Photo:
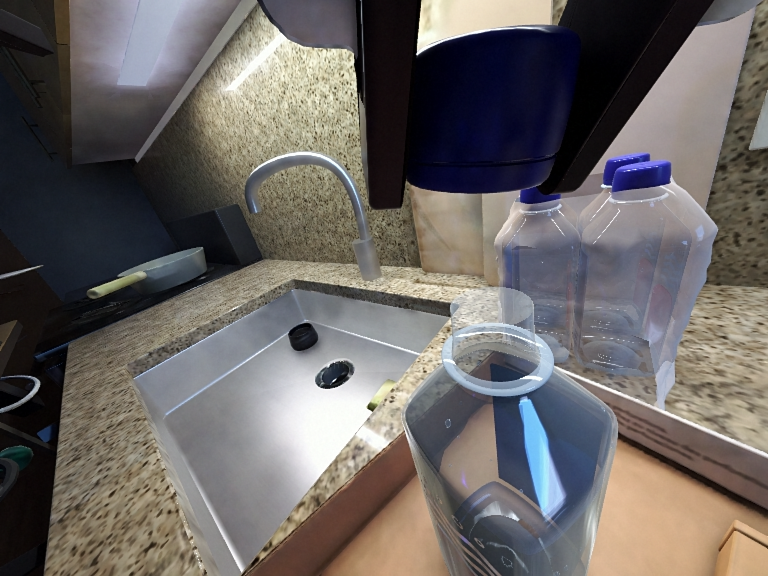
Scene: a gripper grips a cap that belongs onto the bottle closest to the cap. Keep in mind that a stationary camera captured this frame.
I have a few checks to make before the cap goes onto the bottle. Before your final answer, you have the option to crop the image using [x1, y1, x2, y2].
[260, 0, 700, 440]
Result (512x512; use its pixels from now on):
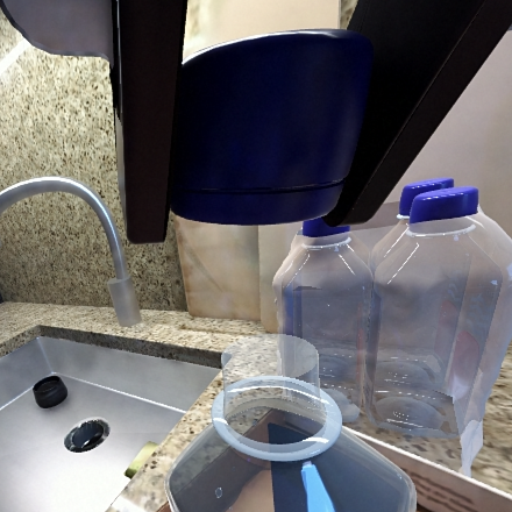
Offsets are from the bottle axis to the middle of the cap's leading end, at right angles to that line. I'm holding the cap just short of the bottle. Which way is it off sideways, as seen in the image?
Left.
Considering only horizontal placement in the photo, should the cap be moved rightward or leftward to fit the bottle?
It should be moved rightward.
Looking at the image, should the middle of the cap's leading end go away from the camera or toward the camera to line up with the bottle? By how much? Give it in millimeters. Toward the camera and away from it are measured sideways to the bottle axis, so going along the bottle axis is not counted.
4.2 mm away
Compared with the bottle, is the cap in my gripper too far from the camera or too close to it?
It's too close to the camera.
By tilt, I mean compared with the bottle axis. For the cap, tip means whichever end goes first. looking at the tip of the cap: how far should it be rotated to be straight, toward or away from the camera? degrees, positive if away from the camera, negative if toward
-5°
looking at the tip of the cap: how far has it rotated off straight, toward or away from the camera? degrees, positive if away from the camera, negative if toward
+5°
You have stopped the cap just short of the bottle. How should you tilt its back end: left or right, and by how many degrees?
Left, 12°
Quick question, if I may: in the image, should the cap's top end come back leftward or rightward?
It should come back 12° leftward.
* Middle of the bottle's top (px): (267, 354)
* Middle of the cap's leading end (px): (246, 207)
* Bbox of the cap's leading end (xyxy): [169, 194, 334, 226]
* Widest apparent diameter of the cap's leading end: 166 px
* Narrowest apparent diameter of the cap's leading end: 32 px
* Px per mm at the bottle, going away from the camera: 2.1
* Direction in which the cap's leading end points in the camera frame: [0.06, 0.84, 0.55]
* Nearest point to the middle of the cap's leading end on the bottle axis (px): (257, 202)
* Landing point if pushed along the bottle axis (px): (259, 363)
